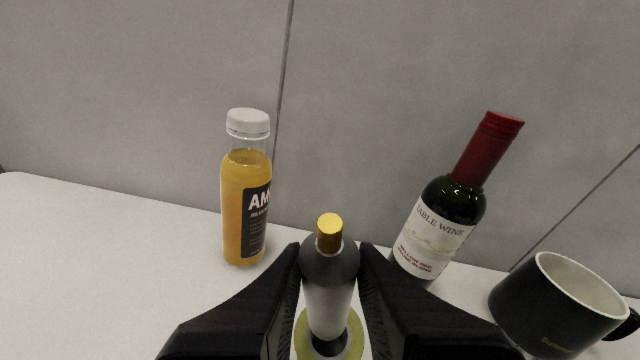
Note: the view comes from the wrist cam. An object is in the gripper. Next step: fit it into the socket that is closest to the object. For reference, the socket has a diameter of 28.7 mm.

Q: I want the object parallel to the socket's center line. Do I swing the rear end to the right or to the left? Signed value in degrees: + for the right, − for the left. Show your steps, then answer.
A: Leading end at (327, 318)
50 mm back along its center line: (327, 294)
If it were straight, that would be at (329, 294)
The difference has a component of 1.0 px to the left
At about 1.67 px/mm, that's 1.0 / 1.67 = 0.6 mm
Its rear end leans asin(0.6 / 50) = 1° that way, so its leading end points to the right
Answer: 1
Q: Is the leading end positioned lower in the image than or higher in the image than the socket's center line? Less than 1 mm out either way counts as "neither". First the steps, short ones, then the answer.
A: Leading end at (327, 318), socket at (329, 334)
Gap along the axis ≈ 14.7 mm
Pushed straight in, it lands at (326, 324)
Its miss has a component of 10.2 px toward the top of the picture
Scale that way ≈ 1.48 px/mm
Offset = 10.2 / 1.48 = 6.9 mm
Answer: Higher
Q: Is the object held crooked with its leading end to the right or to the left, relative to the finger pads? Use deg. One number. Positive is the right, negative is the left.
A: 0
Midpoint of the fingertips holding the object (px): (327, 258)
